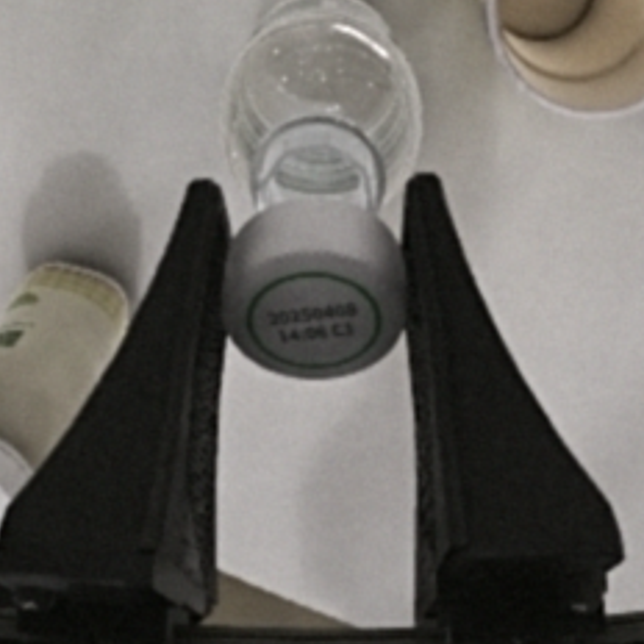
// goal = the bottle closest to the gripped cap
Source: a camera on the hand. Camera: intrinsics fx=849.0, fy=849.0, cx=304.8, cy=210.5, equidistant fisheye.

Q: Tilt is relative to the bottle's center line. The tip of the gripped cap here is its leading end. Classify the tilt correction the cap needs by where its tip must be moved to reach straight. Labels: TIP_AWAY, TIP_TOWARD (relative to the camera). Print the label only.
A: TIP_AWAY
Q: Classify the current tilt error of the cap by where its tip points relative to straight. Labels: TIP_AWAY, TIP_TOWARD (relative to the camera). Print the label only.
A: TIP_TOWARD
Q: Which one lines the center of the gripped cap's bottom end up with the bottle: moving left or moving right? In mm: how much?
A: Left, 0.1 mm
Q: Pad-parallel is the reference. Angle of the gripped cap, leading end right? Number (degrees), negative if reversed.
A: 0
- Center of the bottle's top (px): (316, 201)
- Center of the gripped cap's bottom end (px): (315, 266)
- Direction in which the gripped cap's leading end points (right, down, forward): [0.03, -0.60, 0.80]
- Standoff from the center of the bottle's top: 34.2 mm
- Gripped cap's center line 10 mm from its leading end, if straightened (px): (314, 290)
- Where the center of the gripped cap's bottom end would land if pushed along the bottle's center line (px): (317, 201)
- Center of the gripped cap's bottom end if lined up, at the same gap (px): (314, 265)
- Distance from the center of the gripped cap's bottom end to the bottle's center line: 0.2 mm
